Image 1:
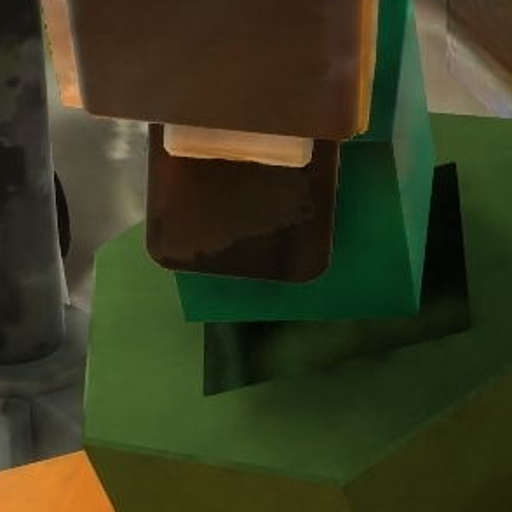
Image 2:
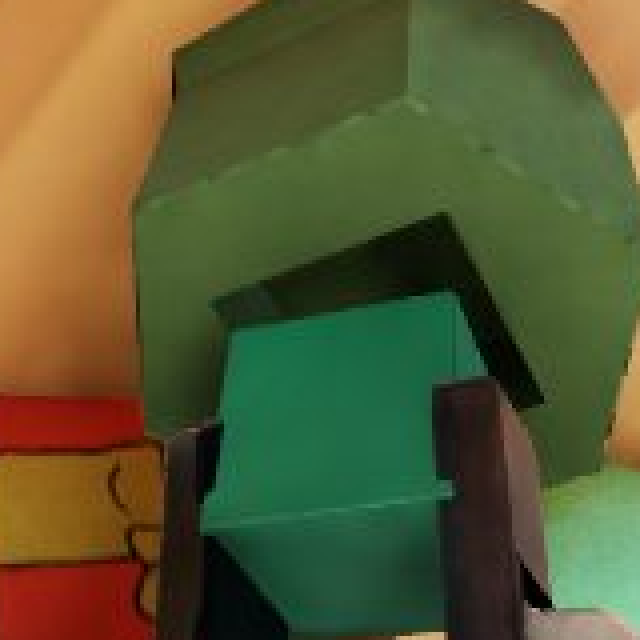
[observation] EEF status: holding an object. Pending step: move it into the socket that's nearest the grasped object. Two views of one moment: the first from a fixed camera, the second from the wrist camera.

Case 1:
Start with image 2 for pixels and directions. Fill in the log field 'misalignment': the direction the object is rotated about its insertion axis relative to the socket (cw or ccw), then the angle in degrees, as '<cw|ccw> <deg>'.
cw 8
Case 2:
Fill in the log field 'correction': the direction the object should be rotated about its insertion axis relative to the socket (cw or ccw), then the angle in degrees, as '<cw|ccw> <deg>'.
ccw 8
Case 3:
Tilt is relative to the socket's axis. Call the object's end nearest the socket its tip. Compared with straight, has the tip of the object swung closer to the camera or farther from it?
closer
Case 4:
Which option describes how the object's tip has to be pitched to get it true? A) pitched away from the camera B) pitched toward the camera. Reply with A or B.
A
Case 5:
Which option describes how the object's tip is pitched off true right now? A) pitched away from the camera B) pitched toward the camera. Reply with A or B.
B
